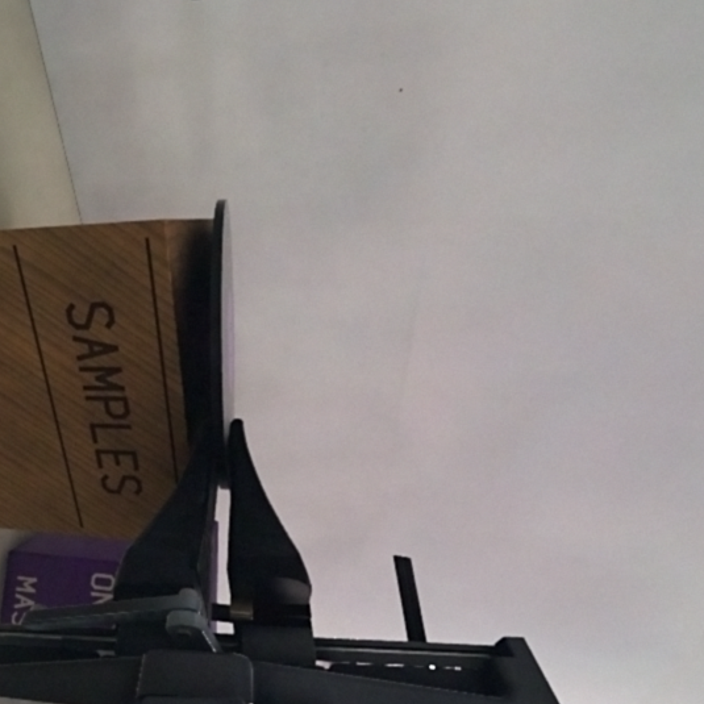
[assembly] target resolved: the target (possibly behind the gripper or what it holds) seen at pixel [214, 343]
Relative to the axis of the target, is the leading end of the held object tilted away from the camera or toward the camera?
Toward

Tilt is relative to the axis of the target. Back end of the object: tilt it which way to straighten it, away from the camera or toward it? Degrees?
Toward the camera, 5°

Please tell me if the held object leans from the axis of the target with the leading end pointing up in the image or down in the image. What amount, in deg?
0°

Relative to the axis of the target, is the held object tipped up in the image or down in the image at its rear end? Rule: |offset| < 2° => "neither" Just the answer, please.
neither

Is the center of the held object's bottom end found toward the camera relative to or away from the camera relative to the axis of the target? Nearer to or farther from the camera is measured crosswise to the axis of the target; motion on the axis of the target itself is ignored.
Toward
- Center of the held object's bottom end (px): (223, 340)
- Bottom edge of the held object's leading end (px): (224, 477)
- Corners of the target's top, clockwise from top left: (163, 217), (224, 218), (233, 391), (199, 548)
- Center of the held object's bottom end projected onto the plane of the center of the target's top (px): (206, 340)
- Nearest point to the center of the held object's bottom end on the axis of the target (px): (229, 343)
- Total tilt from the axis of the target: 5°
